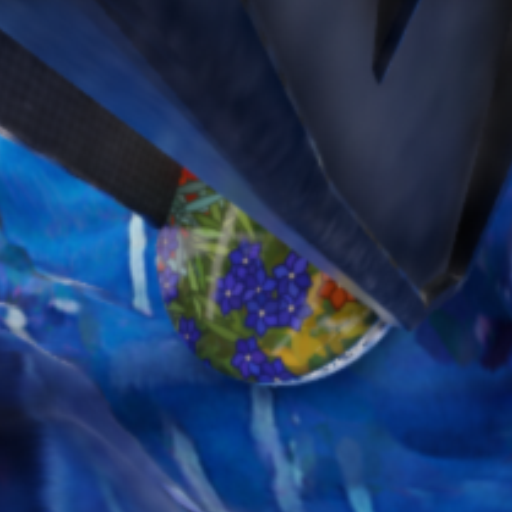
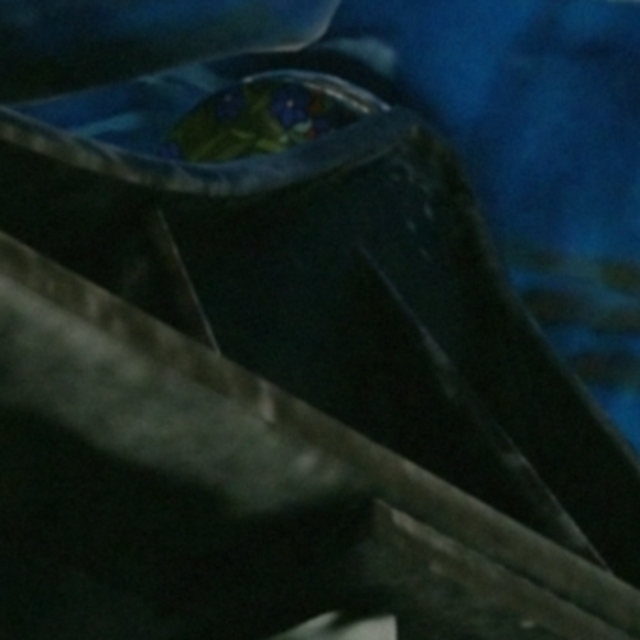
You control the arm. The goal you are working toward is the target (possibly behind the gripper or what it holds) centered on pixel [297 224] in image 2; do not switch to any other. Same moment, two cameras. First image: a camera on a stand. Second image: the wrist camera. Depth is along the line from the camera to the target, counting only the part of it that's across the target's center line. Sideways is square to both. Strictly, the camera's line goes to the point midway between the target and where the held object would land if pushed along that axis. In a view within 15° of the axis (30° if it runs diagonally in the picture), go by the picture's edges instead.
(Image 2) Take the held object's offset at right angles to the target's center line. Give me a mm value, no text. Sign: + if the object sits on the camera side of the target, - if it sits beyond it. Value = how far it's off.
-0.7
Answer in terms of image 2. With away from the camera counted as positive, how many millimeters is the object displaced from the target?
0.7 mm
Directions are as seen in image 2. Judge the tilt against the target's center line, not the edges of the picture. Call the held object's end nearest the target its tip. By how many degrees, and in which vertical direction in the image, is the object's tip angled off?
14.2° down
